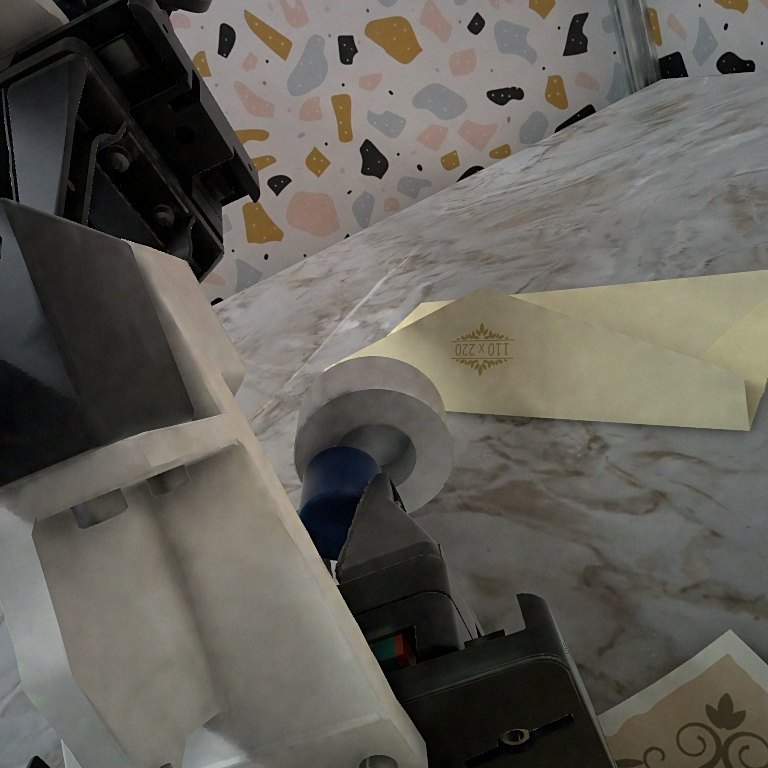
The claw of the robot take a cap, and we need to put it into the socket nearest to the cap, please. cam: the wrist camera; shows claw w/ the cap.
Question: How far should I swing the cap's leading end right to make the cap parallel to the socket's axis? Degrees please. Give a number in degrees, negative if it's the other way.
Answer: -1
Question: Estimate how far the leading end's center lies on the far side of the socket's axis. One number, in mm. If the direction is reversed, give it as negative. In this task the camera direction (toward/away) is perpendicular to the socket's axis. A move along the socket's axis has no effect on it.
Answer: 7.3
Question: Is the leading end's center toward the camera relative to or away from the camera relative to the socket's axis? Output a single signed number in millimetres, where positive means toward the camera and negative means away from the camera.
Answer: -7.3
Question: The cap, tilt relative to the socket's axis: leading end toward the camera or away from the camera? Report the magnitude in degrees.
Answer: 2° away
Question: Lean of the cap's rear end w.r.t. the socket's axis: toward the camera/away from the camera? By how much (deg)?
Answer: 2° toward
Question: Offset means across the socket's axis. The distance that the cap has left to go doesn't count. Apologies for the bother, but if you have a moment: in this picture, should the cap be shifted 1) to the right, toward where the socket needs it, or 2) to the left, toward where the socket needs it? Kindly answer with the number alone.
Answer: 1
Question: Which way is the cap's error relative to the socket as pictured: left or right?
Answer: Left
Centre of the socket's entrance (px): (374, 458)
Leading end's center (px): (343, 479)
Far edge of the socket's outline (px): (374, 492)
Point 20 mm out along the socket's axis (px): (376, 497)
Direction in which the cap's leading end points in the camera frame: [-0.04, -0.44, 0.90]
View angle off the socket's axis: 35°
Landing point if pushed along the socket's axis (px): (343, 477)
